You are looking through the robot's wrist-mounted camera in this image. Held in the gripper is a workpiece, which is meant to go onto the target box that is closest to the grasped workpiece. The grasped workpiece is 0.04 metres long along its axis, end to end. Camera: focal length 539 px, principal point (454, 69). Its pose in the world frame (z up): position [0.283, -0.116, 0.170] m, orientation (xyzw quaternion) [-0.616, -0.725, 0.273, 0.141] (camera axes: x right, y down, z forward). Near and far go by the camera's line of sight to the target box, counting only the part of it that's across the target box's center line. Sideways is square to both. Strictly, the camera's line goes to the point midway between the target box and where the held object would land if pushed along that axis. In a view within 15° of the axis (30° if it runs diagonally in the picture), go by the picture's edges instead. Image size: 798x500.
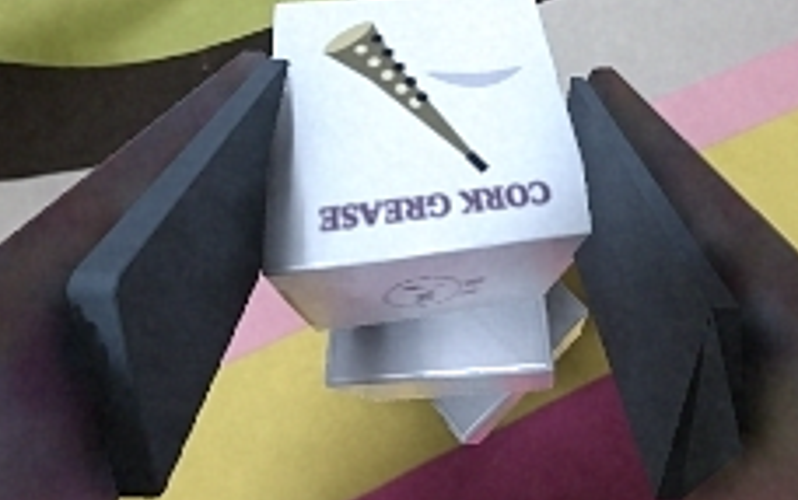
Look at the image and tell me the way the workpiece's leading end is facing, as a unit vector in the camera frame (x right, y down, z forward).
[-0.06, 0.57, 0.82]
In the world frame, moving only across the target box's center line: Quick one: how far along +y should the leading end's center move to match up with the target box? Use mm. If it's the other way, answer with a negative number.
3.6
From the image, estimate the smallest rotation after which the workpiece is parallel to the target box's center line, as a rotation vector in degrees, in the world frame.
[11, 2, 0]
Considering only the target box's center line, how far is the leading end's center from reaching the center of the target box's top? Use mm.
4.3 mm
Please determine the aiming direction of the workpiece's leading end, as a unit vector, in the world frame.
[0.03, -0.19, -0.98]
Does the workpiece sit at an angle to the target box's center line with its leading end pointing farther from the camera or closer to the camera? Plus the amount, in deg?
6° farther
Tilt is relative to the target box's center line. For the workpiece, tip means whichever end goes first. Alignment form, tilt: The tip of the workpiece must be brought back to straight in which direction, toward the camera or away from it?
The tip must be brought back 6° toward the camera.
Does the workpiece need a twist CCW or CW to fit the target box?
It needs a 6° twist CW.
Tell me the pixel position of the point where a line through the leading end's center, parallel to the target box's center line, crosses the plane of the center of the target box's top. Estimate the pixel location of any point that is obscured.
(422, 215)
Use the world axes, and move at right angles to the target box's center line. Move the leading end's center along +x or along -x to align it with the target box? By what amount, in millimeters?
5.7 mm +x
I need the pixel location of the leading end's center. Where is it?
(418, 207)
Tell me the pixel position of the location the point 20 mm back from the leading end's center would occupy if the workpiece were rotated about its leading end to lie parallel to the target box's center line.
(395, 163)
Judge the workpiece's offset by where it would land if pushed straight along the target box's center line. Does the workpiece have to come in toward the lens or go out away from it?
in
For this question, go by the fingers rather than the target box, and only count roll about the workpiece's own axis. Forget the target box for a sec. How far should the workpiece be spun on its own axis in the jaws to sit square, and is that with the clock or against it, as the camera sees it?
9 degrees with the clock
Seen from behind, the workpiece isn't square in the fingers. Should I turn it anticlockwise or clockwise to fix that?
clockwise
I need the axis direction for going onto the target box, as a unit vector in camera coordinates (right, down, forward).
[0.13, 0.57, 0.81]
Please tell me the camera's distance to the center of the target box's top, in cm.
10.9 cm
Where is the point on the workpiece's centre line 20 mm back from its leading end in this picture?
(419, 163)
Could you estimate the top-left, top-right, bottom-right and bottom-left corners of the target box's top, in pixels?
(341, 151), (524, 132), (556, 372), (321, 388)
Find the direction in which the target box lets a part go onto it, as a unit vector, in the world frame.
[0.00, 0.00, -1.00]
